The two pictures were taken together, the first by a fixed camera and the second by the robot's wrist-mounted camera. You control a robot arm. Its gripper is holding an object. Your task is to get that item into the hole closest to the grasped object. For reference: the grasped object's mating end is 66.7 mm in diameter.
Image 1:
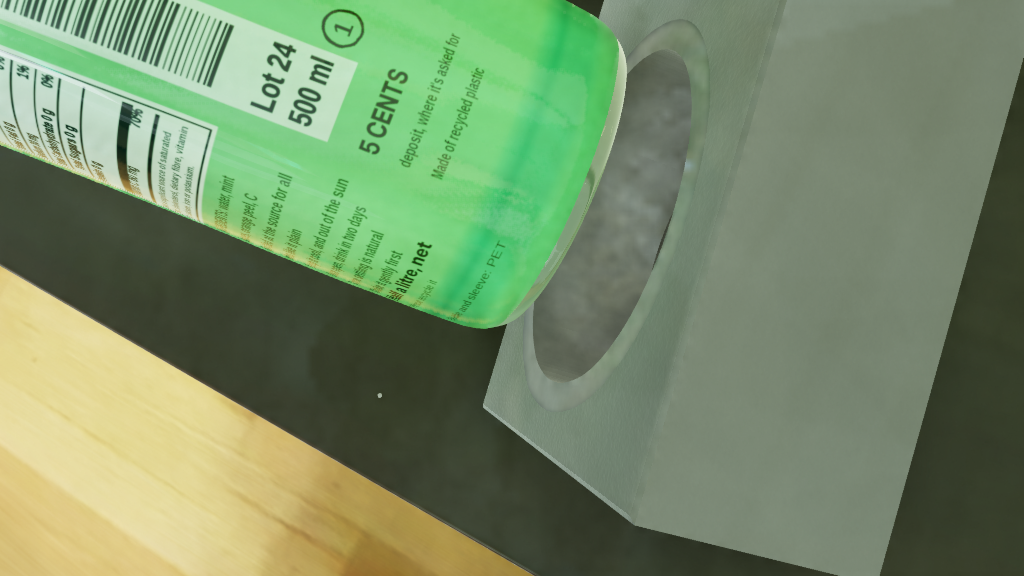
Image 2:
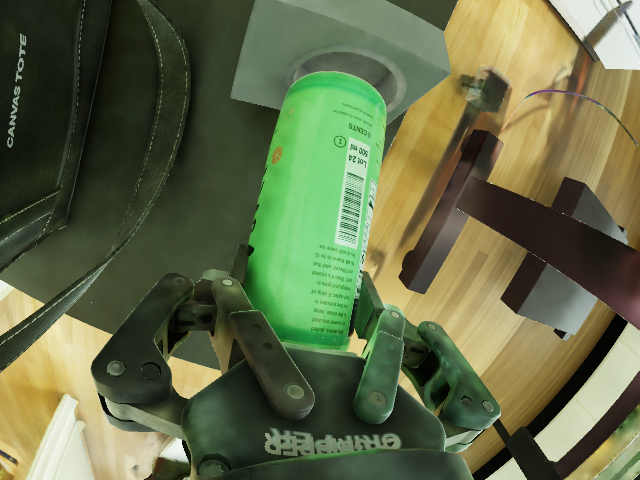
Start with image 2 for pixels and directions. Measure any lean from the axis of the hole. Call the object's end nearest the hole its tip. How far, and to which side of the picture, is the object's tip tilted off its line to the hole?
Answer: 5° to the right
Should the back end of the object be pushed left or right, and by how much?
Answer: Right, 5°
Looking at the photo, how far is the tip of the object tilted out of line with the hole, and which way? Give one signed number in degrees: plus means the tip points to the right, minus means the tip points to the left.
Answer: 5°
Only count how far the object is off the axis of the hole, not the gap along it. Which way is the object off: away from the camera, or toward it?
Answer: away
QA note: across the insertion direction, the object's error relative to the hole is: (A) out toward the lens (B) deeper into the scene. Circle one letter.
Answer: B
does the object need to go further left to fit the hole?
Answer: no
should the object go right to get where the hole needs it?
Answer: yes
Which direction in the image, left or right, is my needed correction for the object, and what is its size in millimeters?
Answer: Right, 4.5 mm
